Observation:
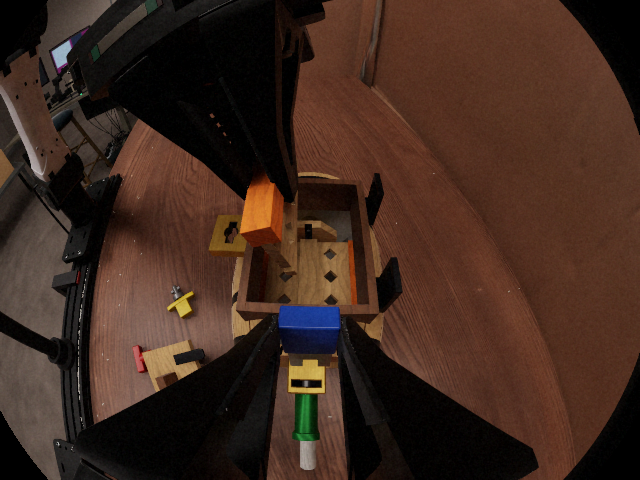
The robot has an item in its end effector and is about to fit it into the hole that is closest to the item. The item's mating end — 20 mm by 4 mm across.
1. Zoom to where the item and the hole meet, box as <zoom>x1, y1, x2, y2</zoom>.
<zoom>250, 270, 370, 390</zoom>
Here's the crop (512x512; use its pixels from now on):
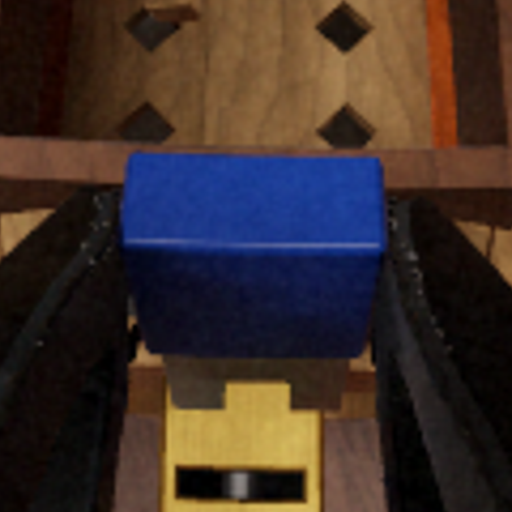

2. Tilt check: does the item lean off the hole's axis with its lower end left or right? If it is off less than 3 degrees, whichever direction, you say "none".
none

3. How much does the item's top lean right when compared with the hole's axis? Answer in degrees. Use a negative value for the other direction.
-1

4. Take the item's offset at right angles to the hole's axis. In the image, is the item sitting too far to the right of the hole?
Yes

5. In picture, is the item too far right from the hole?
Yes

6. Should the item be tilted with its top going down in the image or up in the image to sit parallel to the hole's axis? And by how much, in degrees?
down, 15 degrees

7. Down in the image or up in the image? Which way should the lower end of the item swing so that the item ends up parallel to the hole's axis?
up

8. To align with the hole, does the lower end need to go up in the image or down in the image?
down

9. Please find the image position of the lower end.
(257, 404)

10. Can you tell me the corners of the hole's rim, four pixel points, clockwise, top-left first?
(177, 467), (305, 469), (305, 500), (177, 498)

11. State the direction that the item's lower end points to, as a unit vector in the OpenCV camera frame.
[-0.03, 0.74, 0.67]

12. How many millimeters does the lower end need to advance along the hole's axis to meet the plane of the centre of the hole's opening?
Hard to tell when looking along the axis: roughly 42 to 62 mm. A side view would settle it.

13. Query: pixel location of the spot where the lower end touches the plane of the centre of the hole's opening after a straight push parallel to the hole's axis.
(253, 430)

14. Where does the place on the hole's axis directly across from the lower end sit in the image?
(240, 480)
